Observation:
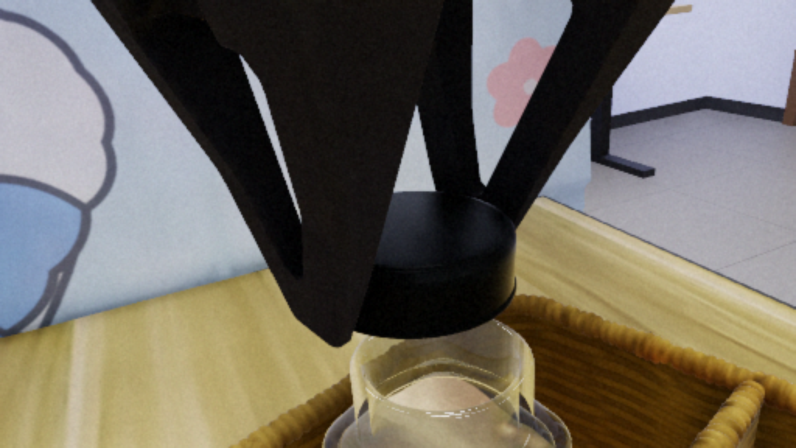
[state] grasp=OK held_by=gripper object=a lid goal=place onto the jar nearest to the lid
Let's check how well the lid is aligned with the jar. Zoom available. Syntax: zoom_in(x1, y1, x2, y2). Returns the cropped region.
zoom_in(200, 48, 600, 448)
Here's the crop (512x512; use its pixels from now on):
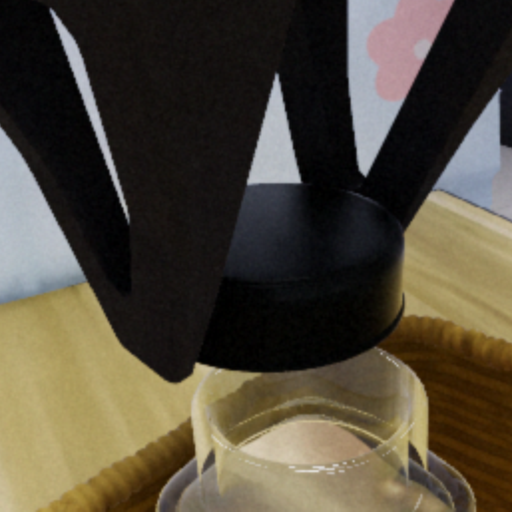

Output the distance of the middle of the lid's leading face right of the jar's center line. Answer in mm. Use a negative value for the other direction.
-4.7

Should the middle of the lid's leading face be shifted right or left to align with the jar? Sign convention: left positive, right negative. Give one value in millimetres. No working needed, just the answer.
-4.7

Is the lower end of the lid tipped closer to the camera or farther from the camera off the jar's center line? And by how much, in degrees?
0 degrees

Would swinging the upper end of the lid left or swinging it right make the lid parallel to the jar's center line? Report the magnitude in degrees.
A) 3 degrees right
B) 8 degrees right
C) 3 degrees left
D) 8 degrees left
C

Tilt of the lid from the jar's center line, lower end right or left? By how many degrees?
Left, 3 degrees

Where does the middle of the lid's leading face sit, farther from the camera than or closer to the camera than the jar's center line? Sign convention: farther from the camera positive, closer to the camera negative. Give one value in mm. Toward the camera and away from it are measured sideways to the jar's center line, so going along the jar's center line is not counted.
9.8

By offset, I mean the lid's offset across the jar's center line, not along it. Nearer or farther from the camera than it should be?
farther
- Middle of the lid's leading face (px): (271, 299)
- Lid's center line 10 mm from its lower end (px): (269, 244)
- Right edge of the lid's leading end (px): (403, 295)
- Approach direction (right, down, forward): [0.08, 0.92, 0.39]
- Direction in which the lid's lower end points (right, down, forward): [0.03, 0.92, 0.39]
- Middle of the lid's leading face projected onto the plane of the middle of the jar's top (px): (276, 360)
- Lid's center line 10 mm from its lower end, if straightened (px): (267, 244)
